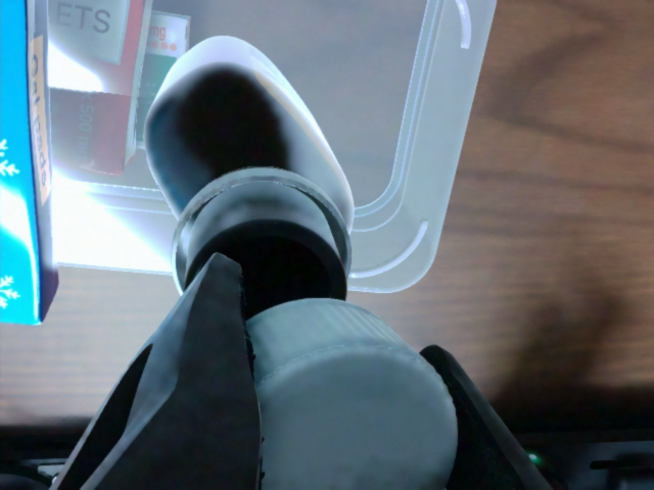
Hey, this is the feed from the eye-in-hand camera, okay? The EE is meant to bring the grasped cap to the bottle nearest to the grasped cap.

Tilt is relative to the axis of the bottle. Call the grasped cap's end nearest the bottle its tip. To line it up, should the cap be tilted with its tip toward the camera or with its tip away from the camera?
Tilt it 6° with its tip toward the camera.

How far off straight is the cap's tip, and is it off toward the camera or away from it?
6°, away from the camera

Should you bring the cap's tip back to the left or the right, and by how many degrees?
The right, 13°

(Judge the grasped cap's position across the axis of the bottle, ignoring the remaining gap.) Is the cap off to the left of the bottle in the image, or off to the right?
It's off to the right.

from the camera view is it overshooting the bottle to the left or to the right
to the right

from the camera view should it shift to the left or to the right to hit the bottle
to the left

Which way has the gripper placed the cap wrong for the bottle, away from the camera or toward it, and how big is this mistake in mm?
Away from the camera, 6.5 mm.

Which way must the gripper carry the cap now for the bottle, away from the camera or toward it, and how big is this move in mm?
Toward the camera, 6.5 mm.
